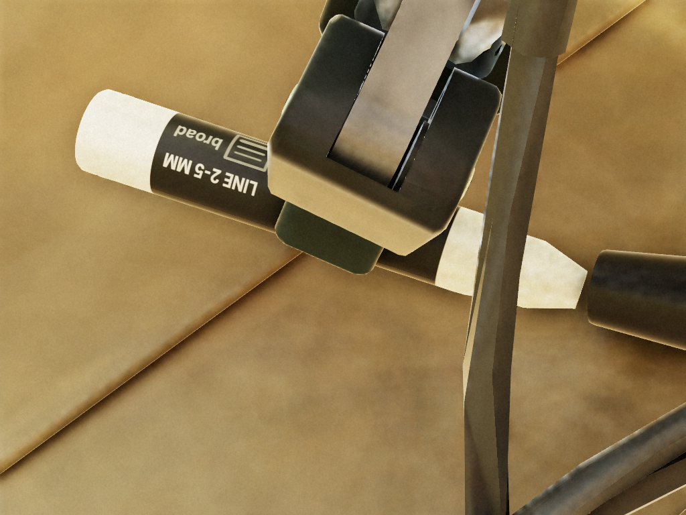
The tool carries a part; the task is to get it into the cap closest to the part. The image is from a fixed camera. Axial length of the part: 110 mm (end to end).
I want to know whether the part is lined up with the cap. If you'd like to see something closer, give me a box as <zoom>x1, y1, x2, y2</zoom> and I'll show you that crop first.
<zoom>370, 110, 680, 420</zoom>
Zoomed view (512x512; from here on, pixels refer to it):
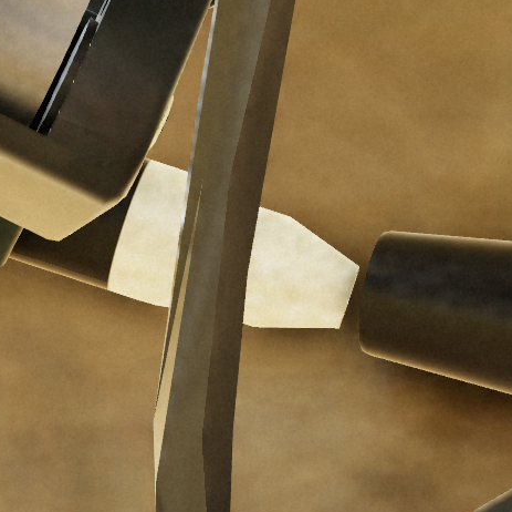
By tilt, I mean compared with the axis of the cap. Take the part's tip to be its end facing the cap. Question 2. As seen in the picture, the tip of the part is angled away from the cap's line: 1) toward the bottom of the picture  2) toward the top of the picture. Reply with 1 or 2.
1
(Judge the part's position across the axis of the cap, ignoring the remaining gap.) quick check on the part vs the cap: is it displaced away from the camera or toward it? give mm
away from the camera, 1.6 mm
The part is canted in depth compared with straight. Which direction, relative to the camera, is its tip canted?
Away from the camera
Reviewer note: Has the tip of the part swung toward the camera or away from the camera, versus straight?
The tip has swung 11° away from the camera.
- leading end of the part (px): (349, 297)
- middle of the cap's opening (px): (377, 292)
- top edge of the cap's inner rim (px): (387, 233)
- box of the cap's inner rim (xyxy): [361, 233, 392, 350]
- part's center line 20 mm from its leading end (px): (195, 246)
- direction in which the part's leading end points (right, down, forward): [0.94, 0.31, -0.17]
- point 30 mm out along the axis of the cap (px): (145, 250)
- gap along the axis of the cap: 3.6 mm
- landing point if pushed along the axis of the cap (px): (377, 302)
